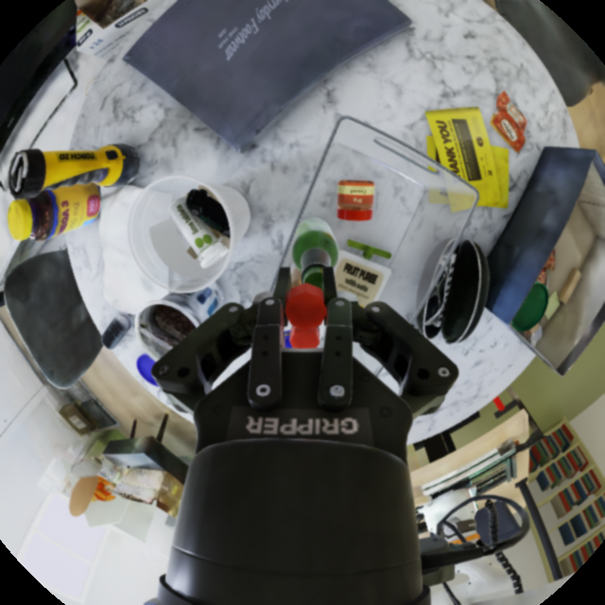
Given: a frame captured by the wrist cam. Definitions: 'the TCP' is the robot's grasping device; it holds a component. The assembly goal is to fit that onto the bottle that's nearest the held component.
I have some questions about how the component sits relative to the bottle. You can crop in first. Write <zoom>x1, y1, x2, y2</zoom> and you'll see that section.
<zoom>250, 230, 350, 330</zoom>
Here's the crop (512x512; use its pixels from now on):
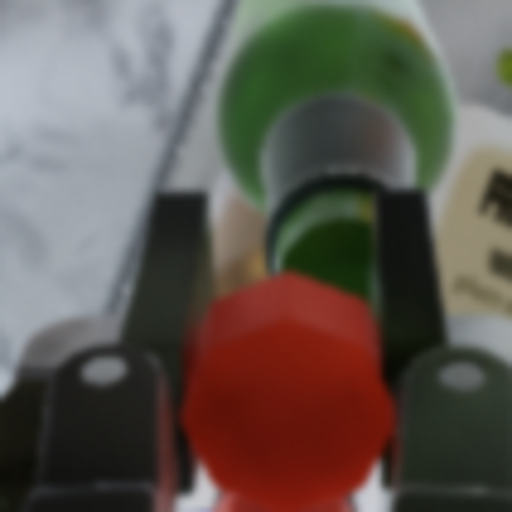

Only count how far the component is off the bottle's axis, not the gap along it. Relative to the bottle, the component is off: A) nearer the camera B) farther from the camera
A

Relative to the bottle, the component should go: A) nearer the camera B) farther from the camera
B

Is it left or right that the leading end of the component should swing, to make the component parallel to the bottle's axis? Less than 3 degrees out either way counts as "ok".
ok

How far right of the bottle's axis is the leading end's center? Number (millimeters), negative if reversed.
-7.4

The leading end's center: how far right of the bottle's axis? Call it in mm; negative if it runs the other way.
-7.4

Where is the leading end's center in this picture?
(289, 370)

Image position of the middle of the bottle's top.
(346, 285)

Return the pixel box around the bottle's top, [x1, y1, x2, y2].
[276, 218, 417, 349]

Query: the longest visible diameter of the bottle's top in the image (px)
142 px

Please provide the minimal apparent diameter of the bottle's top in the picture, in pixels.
131 px

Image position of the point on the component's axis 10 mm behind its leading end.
(288, 404)

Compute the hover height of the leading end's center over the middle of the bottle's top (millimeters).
31.7 mm

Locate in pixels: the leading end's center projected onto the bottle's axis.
(352, 386)

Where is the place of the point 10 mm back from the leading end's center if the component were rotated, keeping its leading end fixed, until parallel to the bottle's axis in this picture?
(288, 409)

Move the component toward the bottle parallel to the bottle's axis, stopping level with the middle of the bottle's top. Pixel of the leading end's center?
(293, 271)
